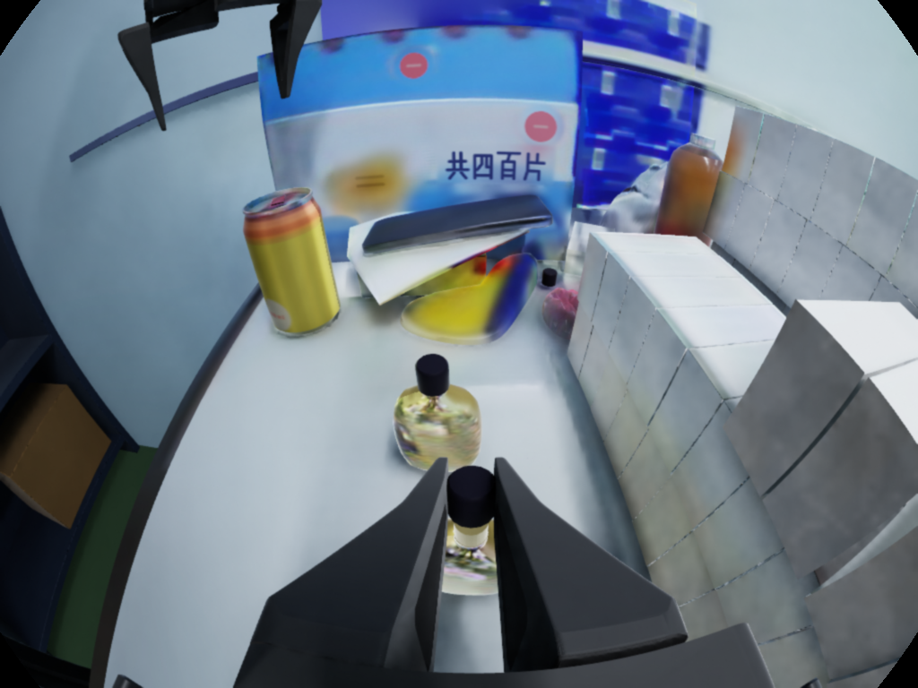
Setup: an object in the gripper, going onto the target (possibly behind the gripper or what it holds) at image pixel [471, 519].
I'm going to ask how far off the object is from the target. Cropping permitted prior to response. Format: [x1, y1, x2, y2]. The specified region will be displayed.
[400, 470, 500, 570]
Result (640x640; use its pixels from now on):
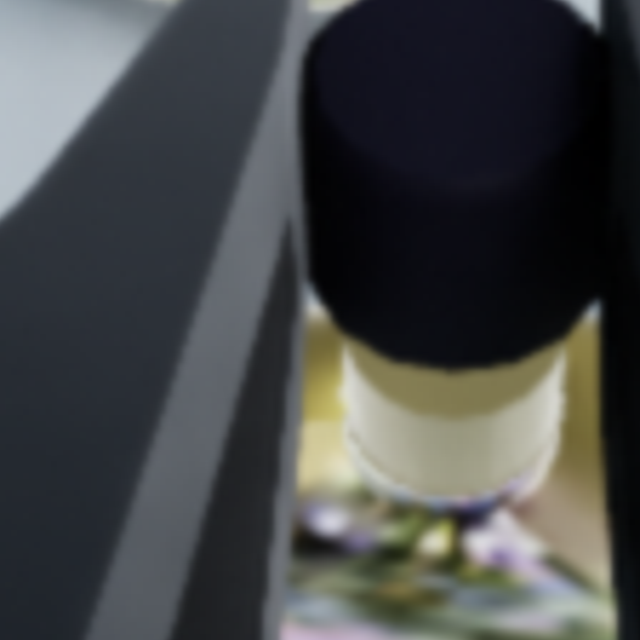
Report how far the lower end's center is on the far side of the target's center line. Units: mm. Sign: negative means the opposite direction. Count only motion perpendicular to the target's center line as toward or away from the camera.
2
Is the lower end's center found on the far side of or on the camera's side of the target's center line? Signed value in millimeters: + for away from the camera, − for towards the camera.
2
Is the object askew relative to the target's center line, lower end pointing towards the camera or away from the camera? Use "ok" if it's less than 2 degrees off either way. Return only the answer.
Towards
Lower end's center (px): [456, 255]
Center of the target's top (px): [454, 314]
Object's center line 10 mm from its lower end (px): [458, 126]
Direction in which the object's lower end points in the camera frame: [0.01, 0.89, 0.45]
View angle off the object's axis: 37.6 degrees
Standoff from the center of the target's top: 3 mm
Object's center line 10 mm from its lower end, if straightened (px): [458, 166]
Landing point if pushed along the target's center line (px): [456, 281]
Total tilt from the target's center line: 12.9 degrees
